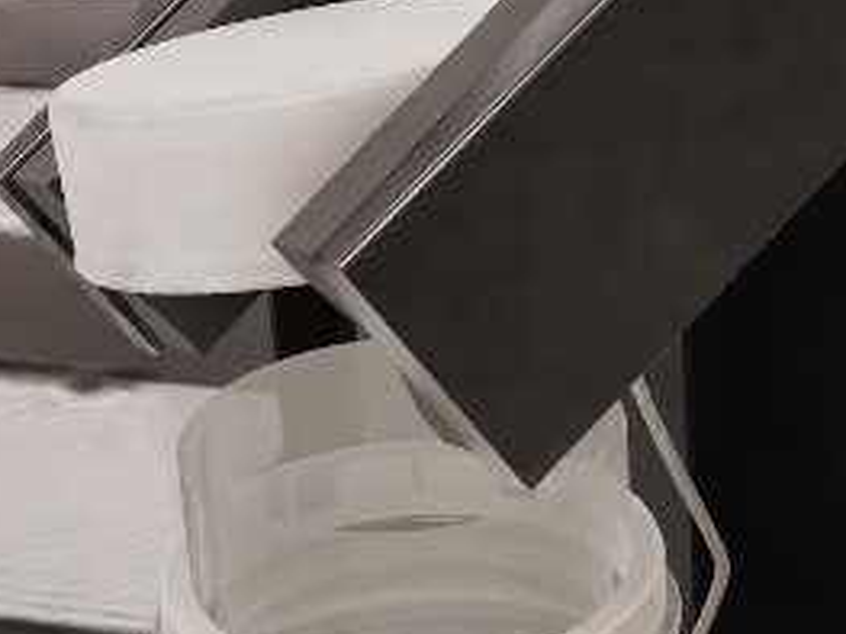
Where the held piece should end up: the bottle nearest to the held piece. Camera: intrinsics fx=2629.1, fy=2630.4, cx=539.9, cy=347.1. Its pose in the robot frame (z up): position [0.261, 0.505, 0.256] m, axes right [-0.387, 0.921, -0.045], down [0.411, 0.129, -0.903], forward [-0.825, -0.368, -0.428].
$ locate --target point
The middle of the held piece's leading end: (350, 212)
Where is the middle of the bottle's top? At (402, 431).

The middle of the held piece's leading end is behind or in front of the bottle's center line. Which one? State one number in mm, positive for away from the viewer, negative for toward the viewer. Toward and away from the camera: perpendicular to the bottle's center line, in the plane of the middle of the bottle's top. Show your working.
Bottom at (350, 212), bottle at (402, 431)
Gap along the axis ≈ 19.1 mm
Pushed straight on, it lands at (369, 443)
Its miss has a component of 9.1 px toward the viewer
Scale that way ≈ 5.94 px/mm
Offset = 9.1 / 5.94 = 1.5 mm
Answer: -1.5

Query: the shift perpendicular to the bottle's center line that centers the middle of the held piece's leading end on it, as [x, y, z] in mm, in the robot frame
[-2.5, 1.5, 0.0]

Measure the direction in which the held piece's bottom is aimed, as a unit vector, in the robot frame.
[0.10, 0.17, -0.98]

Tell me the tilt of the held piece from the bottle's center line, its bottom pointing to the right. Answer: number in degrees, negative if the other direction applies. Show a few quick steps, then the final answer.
Bottom at (350, 212)
10 mm back along its center line: (325, 79)
If it were straight, that would be at (340, 83)
The difference has a component of 14.7 px to the left
At about 13.92 px/mm, that's 14.7 / 13.92 = 1.1 mm
Its upper end leans asin(1.1 / 10) = 6° that way, so its bottom points to the right
Answer: 6

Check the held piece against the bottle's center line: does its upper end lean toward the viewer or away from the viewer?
Away

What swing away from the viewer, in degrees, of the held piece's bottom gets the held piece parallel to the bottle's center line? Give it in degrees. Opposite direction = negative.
10

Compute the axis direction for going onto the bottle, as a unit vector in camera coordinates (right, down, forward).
[0.04, 0.90, 0.43]

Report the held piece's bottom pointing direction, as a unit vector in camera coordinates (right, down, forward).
[0.16, 0.95, 0.27]
